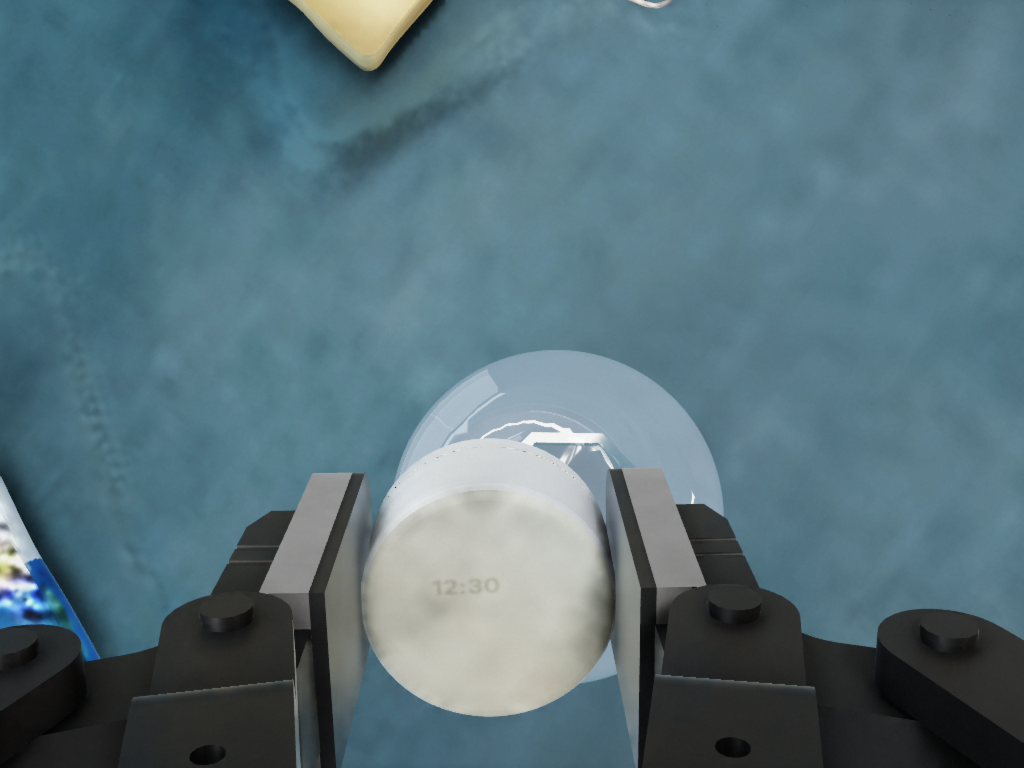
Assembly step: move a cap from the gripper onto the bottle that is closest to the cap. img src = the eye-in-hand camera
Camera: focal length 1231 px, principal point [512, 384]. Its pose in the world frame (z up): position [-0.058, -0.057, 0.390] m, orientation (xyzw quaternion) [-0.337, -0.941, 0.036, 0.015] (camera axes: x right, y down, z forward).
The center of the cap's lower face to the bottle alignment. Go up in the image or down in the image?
up
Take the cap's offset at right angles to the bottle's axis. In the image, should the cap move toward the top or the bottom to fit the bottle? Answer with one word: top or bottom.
top
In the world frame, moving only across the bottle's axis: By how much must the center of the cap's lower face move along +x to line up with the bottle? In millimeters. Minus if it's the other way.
-10.5
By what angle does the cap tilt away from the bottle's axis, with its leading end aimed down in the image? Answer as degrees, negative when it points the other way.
-22
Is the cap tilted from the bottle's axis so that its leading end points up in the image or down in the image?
up
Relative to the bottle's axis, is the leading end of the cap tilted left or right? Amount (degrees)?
0°
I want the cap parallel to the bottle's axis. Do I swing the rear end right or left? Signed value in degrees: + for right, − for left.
0
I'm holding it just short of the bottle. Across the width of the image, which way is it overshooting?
To the left.
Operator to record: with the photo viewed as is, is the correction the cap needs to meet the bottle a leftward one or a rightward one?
Rightward
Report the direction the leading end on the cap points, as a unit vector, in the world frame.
[-0.24, -0.29, -0.93]
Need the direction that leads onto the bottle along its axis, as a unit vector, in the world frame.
[0.00, 0.00, -1.00]
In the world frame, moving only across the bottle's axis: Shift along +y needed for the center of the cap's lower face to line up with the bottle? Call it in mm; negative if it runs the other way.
4.1
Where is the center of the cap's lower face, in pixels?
[490, 547]
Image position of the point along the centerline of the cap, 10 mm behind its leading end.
[488, 580]
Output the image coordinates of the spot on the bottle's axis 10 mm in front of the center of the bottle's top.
[569, 521]
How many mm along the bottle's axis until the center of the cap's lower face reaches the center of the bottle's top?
Unclear when looking along the axis: probably 2 to 20 mm. A side view would help.
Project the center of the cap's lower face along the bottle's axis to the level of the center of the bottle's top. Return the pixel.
[491, 543]
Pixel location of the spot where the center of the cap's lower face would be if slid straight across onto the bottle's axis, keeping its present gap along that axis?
[569, 521]
